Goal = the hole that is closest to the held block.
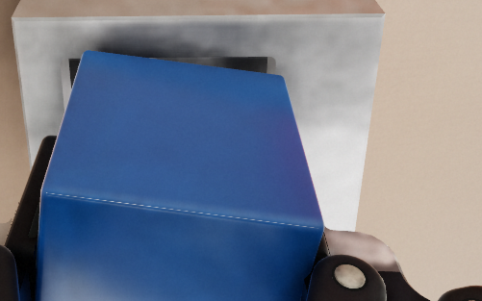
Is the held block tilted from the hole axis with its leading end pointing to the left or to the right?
right
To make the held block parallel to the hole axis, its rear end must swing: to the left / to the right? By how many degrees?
right, 2°
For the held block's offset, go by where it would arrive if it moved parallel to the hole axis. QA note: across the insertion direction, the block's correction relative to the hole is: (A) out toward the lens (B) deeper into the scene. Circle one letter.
B
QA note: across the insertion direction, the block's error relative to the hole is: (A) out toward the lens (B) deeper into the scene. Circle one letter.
A
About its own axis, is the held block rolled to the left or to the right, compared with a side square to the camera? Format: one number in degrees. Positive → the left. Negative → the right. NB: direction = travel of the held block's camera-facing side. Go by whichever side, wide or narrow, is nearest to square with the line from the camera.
-6
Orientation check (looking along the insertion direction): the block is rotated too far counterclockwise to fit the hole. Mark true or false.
False
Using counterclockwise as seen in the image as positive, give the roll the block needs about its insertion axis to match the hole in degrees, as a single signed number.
8
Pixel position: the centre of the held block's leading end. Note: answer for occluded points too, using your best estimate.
x=170, y=142
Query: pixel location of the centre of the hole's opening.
x=168, y=146
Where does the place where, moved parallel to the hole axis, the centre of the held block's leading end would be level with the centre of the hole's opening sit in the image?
x=170, y=135
